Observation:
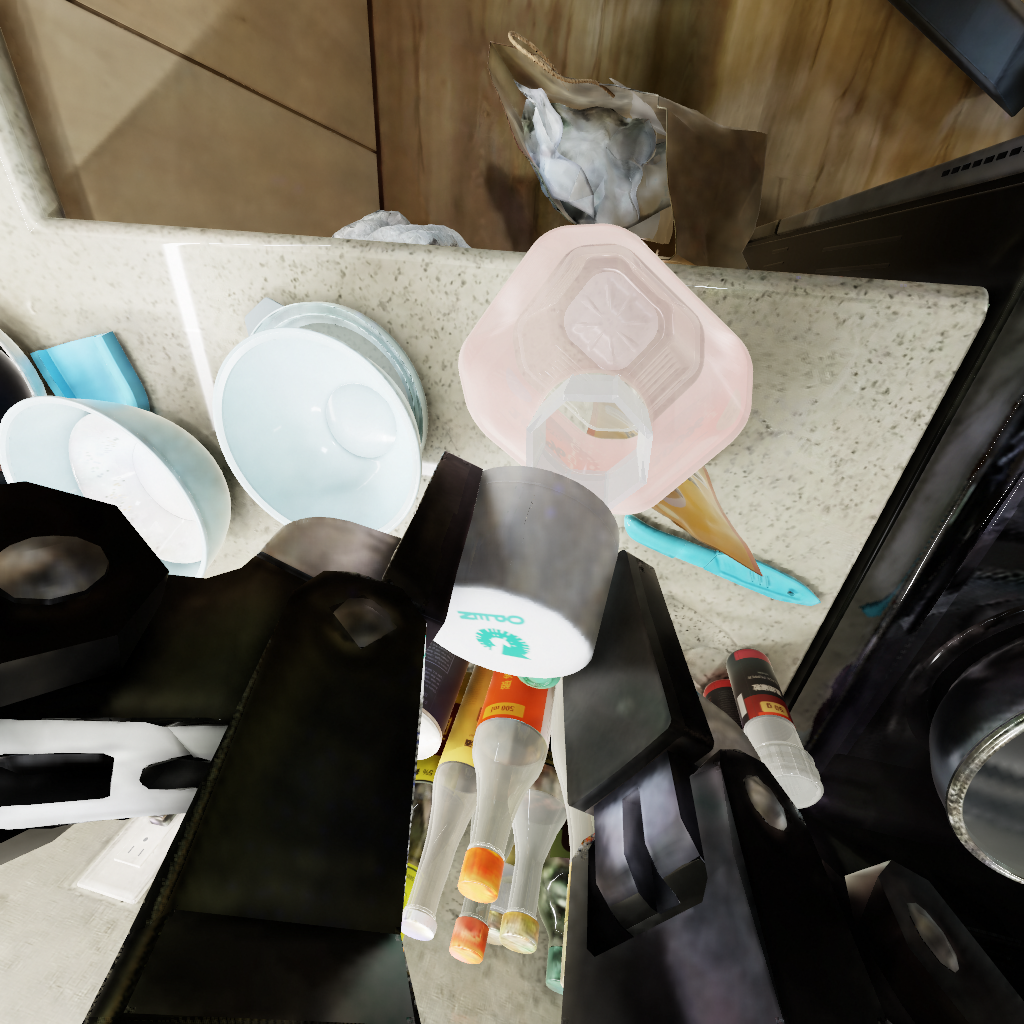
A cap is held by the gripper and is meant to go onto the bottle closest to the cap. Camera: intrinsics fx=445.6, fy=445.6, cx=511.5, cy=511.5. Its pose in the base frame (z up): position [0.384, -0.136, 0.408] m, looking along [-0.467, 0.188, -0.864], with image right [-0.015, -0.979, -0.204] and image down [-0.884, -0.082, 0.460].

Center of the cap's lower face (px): (532, 528)
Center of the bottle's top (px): (586, 456)
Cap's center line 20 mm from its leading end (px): (505, 620)
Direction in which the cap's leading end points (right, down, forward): [0.25, -0.73, 0.64]
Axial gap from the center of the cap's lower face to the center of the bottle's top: 15.2 mm
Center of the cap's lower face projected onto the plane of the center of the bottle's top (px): (543, 494)
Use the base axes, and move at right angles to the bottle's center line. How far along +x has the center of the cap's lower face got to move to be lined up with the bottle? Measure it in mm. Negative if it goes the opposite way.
9.7
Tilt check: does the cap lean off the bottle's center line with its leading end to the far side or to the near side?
Near side
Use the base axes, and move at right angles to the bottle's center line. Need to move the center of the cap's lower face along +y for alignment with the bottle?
No
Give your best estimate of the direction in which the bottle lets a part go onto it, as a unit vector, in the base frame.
[0.00, 0.00, -1.00]
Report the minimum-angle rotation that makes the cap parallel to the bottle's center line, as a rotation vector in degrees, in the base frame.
[4, 20, 0]
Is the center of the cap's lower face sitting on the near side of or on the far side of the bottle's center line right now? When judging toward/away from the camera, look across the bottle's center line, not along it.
Far side
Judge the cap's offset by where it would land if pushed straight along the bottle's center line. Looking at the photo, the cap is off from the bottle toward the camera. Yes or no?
No
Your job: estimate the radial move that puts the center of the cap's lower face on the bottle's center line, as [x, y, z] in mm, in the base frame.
[9.7, -8.7, 0.0]
